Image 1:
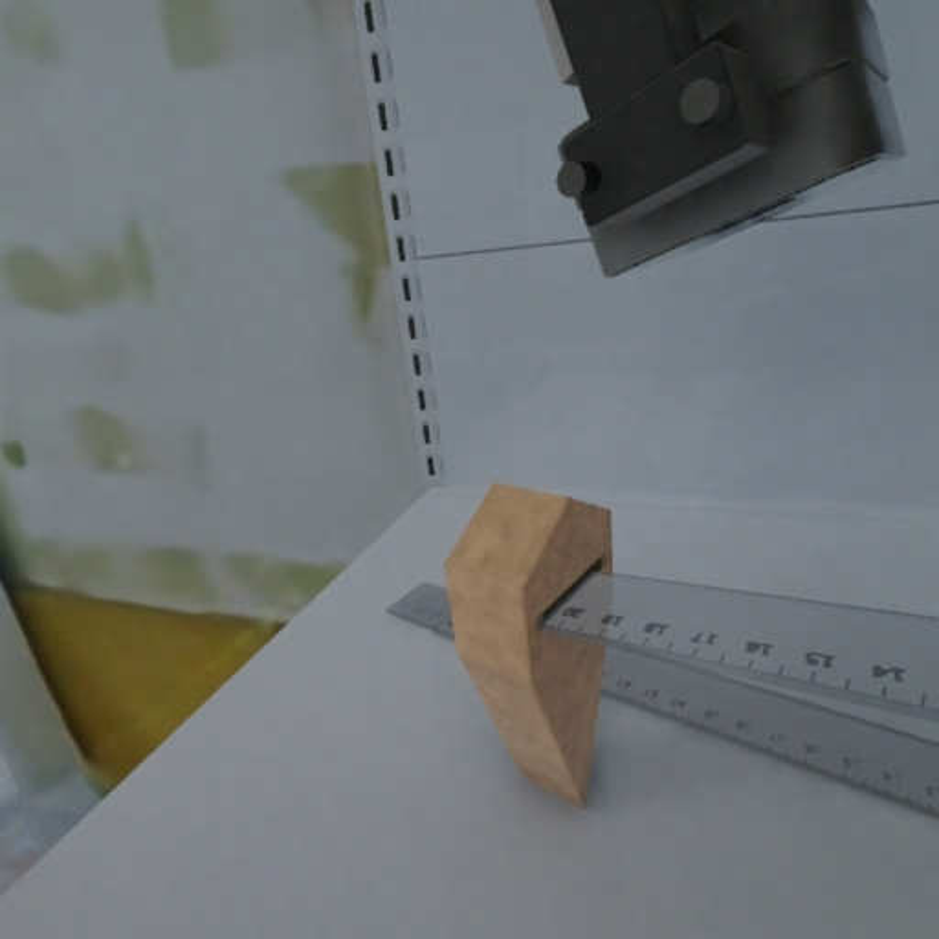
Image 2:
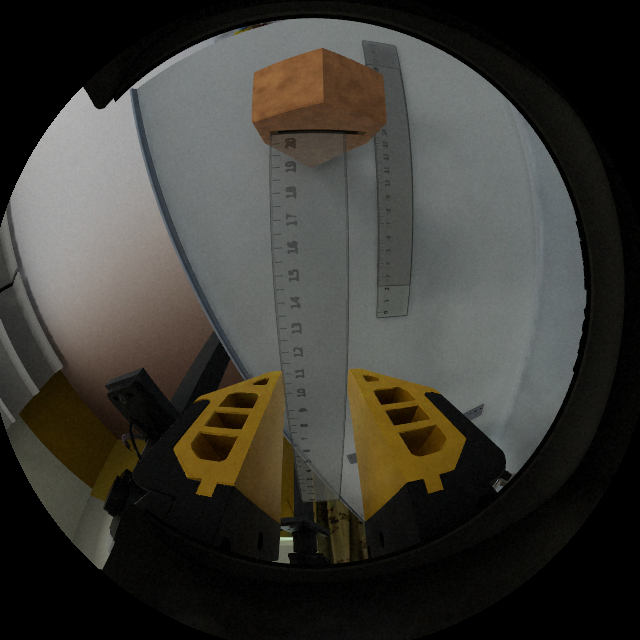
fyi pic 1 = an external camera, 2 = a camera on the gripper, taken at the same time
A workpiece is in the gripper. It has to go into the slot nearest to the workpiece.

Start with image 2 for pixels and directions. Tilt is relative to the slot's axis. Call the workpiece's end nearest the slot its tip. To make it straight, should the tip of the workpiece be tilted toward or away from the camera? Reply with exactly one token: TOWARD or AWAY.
TOWARD
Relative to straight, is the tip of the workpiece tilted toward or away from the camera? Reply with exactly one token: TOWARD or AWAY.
AWAY
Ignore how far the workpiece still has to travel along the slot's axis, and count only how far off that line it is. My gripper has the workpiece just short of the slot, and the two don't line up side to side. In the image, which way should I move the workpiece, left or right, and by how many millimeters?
Right, 3.9 mm
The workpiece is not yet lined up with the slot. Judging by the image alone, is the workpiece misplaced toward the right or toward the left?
Toward the left
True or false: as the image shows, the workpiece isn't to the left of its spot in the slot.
False
